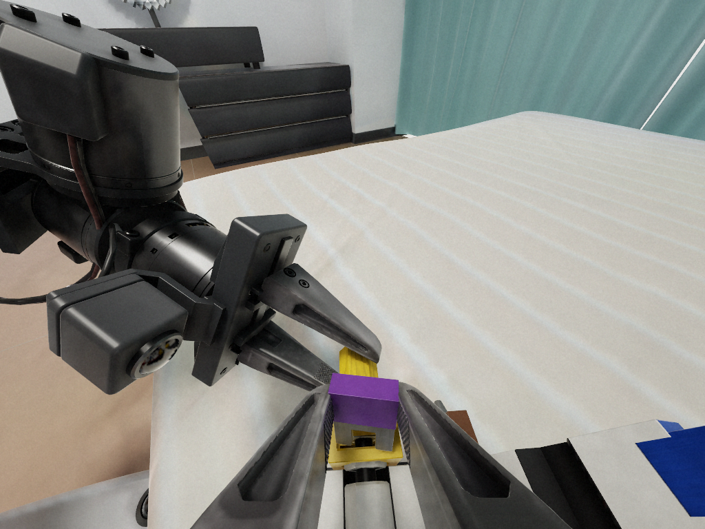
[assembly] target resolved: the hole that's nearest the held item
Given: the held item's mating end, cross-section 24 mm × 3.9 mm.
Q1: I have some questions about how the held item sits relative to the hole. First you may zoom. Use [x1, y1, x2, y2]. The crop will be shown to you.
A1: [300, 370, 430, 500]
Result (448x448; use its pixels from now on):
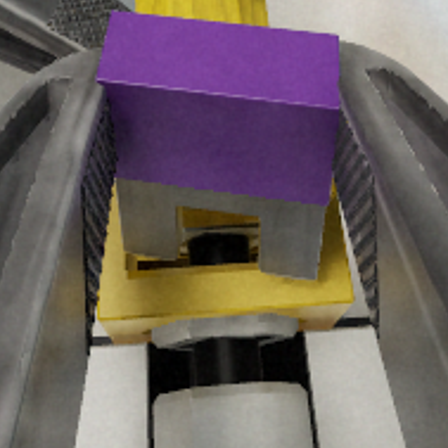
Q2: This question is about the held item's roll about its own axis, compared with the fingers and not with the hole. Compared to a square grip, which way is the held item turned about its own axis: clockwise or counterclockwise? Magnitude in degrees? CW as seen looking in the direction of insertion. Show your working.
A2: Across its bottom, its midline runs from (132, 247) to (309, 273)
Square in the fingers, that would run from (131, 261) to (308, 258)
So it's rolled about 8° clockwise
Final answer: 8° clockwise
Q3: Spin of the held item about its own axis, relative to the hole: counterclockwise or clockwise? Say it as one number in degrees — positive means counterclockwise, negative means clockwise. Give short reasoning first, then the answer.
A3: Across its bottom, its midline runs from (132, 247) to (309, 273)
Matched to the hole, that would run from (131, 266) to (307, 253)
So it's rolled about 10° clockwise
Final answer: -10
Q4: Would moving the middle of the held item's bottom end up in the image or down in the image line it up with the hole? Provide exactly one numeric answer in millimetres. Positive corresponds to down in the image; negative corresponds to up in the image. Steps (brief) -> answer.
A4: Bottom at (219, 260), hole at (221, 239)
Gap along the axis ≈ 0.8 mm
Pushed straight in, it lands at (219, 261)
Its miss has a component of 21.4 px down in the image
Scale that way ≈ 9.68 px/mm
Offset = 21.4 / 9.68 = 2.2 mm
Final answer: -2.2
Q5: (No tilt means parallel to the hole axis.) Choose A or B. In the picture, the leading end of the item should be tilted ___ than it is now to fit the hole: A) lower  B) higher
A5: B
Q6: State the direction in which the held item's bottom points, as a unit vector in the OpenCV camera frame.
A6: [0.02, 0.87, 0.49]
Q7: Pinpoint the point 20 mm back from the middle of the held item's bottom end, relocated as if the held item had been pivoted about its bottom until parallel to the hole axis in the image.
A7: (222, 226)
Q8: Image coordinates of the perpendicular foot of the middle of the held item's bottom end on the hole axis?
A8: (221, 238)
